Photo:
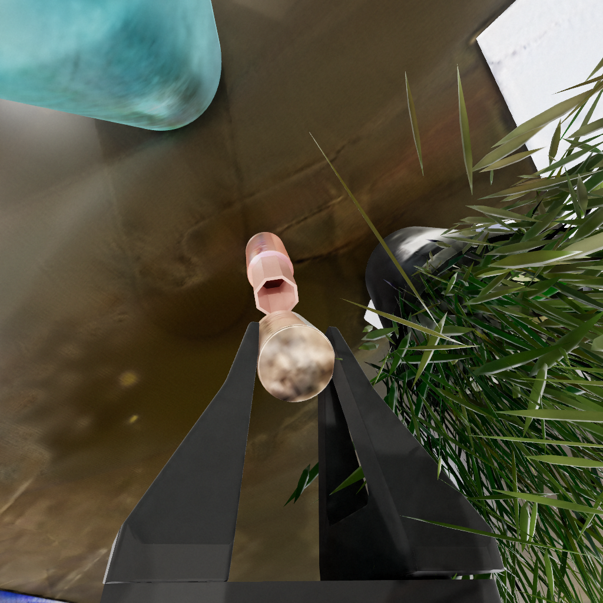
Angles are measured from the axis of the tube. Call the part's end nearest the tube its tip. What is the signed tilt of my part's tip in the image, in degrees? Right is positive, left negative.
-5°

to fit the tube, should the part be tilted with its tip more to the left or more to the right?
right

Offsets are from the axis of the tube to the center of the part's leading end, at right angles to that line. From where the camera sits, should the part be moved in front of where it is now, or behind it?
in front

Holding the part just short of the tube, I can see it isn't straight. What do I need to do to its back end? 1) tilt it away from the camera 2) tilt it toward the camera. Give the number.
1

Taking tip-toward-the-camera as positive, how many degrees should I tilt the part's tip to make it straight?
17 degrees
